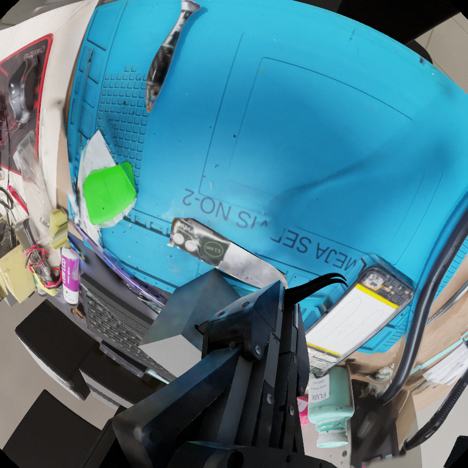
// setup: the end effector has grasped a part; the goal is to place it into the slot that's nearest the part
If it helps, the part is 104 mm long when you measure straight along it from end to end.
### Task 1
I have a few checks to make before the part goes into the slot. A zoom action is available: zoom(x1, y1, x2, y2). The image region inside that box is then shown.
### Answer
zoom(140, 290, 240, 390)
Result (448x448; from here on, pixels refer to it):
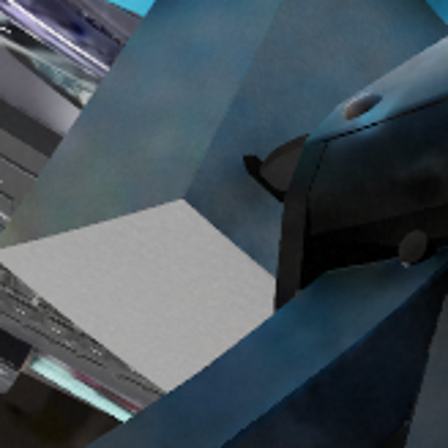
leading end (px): (270, 177)
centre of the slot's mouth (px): (268, 179)
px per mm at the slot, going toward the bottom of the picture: 5.9
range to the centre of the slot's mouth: 16.8 cm
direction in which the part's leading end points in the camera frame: [-0.77, 0.47, 0.43]
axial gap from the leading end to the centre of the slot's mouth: 2.3 mm
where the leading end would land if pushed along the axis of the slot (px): (261, 180)
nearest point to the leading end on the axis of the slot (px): (277, 176)

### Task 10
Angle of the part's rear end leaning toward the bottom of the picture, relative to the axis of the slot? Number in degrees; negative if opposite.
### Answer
1
